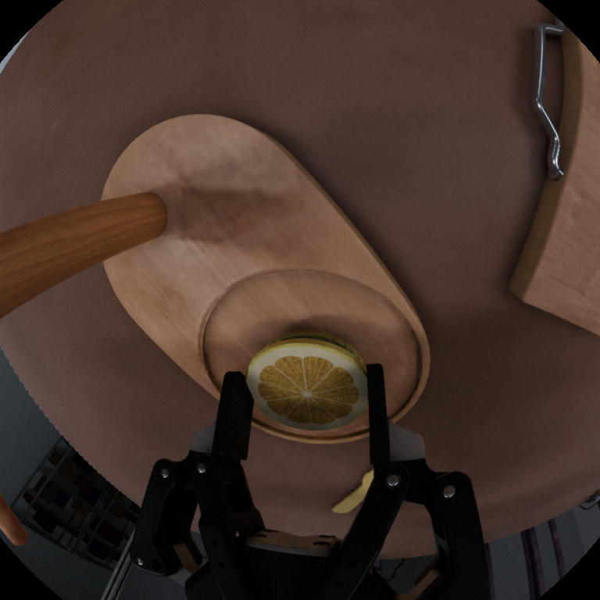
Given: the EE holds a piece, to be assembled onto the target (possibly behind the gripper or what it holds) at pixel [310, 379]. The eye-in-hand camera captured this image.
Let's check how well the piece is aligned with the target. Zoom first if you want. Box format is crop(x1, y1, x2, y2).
crop(210, 210, 410, 410)
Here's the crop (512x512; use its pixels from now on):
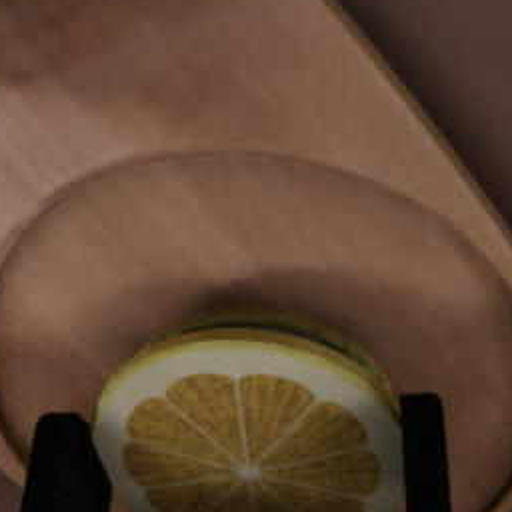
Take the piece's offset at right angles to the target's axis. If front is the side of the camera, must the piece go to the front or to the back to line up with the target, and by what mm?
To the back, 8.9 mm.
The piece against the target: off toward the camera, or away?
toward the camera
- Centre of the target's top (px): [256, 434]
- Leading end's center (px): [251, 455]
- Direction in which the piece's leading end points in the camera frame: [0.16, -0.46, 0.88]
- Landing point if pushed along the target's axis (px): [261, 403]
